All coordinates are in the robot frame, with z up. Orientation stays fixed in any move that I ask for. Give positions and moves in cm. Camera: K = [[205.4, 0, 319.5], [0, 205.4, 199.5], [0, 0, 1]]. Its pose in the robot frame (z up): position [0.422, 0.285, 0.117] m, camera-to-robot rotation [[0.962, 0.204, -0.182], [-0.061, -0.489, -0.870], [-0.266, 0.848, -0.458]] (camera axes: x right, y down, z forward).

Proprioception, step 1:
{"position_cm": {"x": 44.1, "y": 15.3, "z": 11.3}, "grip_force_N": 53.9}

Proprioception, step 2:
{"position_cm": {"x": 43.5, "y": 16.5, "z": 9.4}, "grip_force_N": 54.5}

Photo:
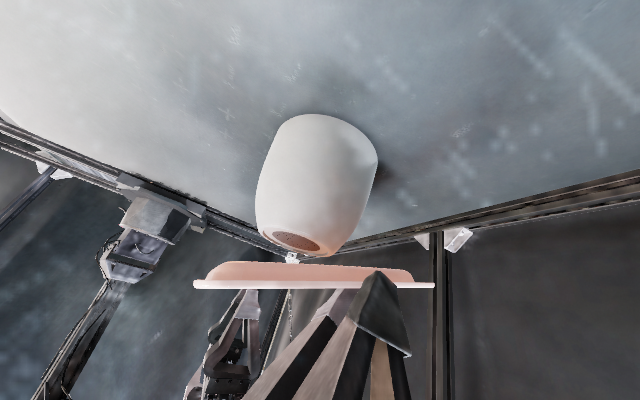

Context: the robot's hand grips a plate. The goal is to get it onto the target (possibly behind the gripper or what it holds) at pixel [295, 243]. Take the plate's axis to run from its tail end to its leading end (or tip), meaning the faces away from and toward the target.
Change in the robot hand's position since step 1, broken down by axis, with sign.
{"x": -0.6, "y": 1.2, "z": -1.9}
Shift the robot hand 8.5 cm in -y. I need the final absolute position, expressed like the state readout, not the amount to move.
{"x": 43.5, "y": 8.0, "z": 9.4}
